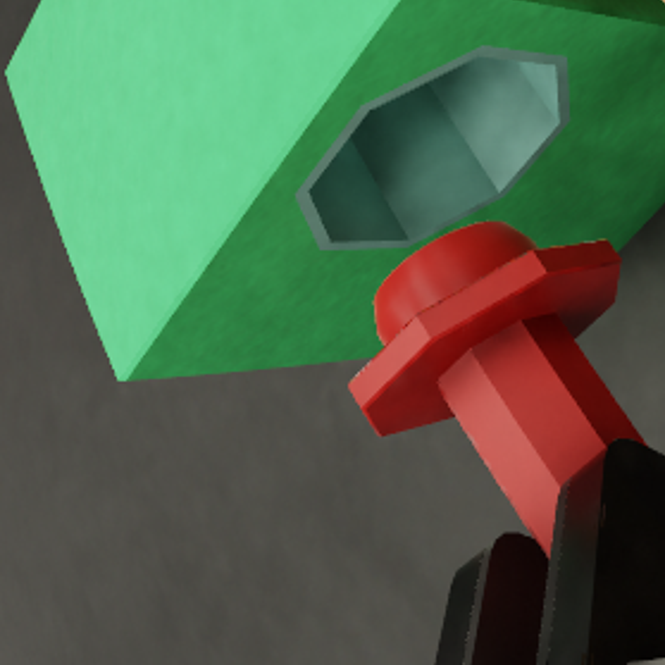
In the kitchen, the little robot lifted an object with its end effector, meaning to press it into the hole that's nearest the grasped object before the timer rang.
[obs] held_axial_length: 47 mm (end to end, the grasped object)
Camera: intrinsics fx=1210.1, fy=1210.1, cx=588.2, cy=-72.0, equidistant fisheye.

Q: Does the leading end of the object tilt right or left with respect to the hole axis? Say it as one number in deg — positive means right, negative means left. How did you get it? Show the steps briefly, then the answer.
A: Leading end at [442, 267]
20 mm back along its center line: [550, 434]
If it were straight, that would be at [546, 432]
The difference has a component of 2.0 px right
At about 10.69 px/mm, that's 2.0 / 10.69 = 0.2 mm
Its tail end leans asin(0.2 / 20) = 1° that way, so its leading end points left
Answer: -1

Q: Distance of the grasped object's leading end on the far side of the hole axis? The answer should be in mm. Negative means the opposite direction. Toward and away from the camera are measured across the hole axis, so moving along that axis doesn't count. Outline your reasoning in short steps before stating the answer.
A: Leading end at [442, 267], hole at [440, 156]
Gap along the axis ≈ 14.2 mm
Pushed straight in, it lands at [378, 160]
Its miss has a component of 28.7 px towards the camera
Scale that way ≈ 4.56 px/mm
Offset = 28.7 / 4.56 = 6.3 mm
Answer: -6.3

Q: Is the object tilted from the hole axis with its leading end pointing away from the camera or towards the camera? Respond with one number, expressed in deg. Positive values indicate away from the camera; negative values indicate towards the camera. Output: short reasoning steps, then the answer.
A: If it were straight, the object would be seen about 66° from end-on
It's seen about 70° from end-on
Its tail end leans 70 - 66 = 4° away from the camera, so its leading end points towards the camera
Answer: -4

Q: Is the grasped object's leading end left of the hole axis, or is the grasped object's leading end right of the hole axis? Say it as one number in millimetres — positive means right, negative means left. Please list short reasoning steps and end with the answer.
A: Leading end at [442, 267], hole at [440, 156]
Gap along the axis ≈ 14.2 mm
Pushed straight in, it lands at [378, 160]
Its miss has a component of 55.2 px left
Scale that way ≈ 9.29 px/mm
Offset = 55.2 / 9.29 = 5.9 mm
Answer: -5.9
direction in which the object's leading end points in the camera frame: [-0.54, -0.68, 0.49]
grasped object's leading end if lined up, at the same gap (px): [505, 257]
